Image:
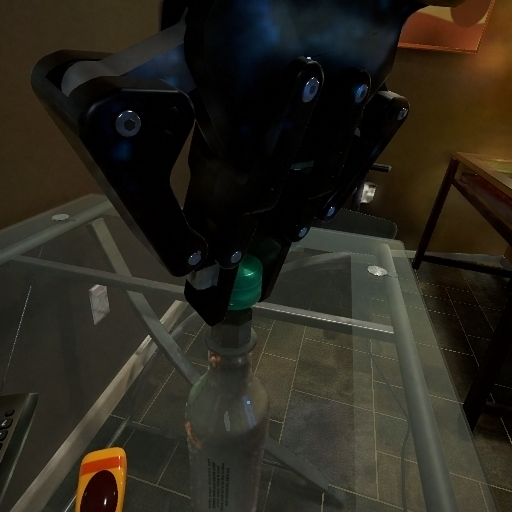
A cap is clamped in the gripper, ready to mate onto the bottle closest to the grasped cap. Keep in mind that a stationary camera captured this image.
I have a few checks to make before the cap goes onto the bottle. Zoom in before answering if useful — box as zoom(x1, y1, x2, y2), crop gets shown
zoom(180, 250, 280, 350)
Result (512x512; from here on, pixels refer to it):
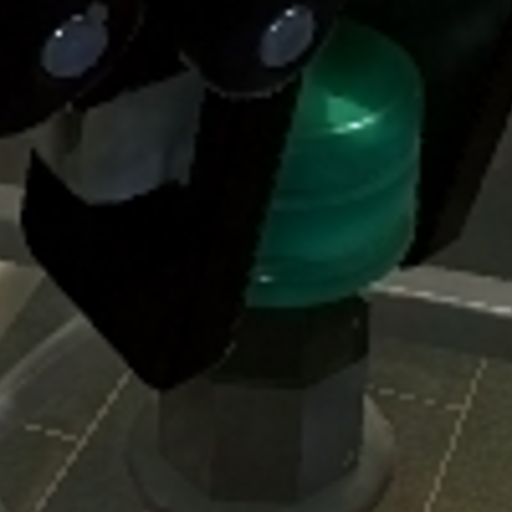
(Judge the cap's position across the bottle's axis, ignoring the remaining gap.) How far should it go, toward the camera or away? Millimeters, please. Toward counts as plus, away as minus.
+1.7 mm
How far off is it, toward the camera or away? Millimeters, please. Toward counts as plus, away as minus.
-1.7 mm
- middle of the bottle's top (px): (267, 321)
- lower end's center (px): (274, 225)
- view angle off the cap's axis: 56°
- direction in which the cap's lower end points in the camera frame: [-0.07, 0.88, 0.46]
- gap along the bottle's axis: 9.7 mm
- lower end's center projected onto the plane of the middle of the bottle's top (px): (270, 310)
